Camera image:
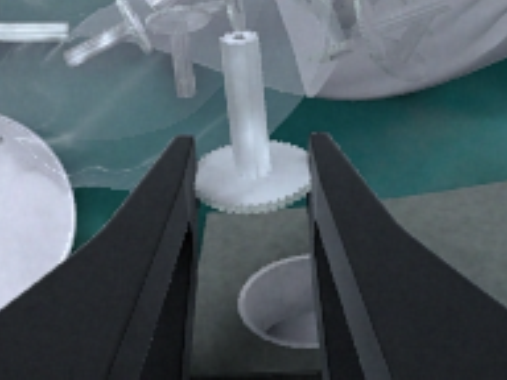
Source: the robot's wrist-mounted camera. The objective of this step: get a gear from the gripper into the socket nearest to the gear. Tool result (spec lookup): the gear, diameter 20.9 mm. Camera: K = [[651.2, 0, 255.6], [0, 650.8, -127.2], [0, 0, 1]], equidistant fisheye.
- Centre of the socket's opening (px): (311, 297)
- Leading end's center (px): (254, 184)
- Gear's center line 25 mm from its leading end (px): (240, 51)
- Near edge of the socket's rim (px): (317, 343)
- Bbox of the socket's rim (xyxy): [244, 257, 378, 343]
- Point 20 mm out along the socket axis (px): (305, 216)
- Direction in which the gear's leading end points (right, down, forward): [0.08, 0.99, 0.11]
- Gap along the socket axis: 2.82 cm
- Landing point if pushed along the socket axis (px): (267, 303)
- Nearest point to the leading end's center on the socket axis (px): (302, 179)
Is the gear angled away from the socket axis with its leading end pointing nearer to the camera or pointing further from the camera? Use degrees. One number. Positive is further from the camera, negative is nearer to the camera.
+1
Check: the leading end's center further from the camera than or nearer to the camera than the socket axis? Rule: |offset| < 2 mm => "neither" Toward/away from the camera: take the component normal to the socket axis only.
neither
